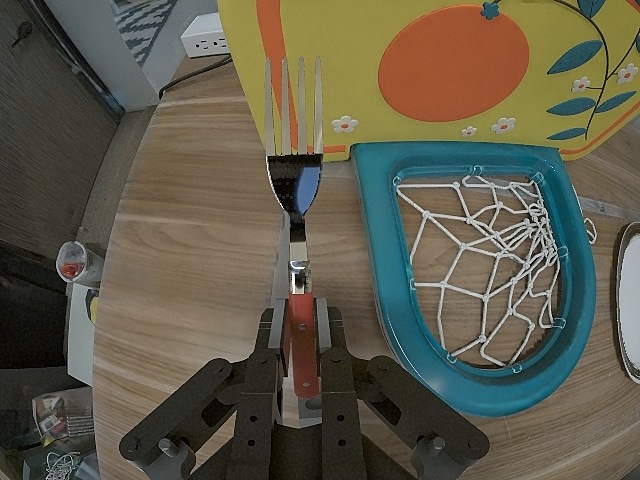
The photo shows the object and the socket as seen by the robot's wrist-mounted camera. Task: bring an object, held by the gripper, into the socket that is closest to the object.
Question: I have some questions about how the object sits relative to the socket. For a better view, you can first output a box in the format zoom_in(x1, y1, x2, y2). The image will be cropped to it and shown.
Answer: zoom_in(240, 320, 370, 450)
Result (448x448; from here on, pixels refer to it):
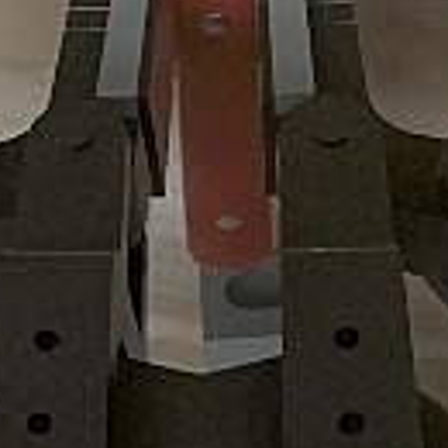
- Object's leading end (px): [232, 260]
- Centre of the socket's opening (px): [267, 288]
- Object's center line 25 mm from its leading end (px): [226, 181]
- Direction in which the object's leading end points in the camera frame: [0.01, 0.93, 0.37]
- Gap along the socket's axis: 17.6 mm
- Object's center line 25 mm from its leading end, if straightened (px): [222, 173]
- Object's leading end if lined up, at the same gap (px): [263, 236]
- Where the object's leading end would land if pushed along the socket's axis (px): [238, 312]

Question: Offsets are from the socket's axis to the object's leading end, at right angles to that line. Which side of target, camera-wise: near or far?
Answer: Near.

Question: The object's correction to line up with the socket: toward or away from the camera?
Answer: Away

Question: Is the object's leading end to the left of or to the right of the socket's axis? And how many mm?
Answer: 6.7 mm left

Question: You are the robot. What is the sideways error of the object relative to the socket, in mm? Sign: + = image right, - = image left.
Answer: -6.7 mm

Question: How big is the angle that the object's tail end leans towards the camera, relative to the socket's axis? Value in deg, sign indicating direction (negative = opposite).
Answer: 5
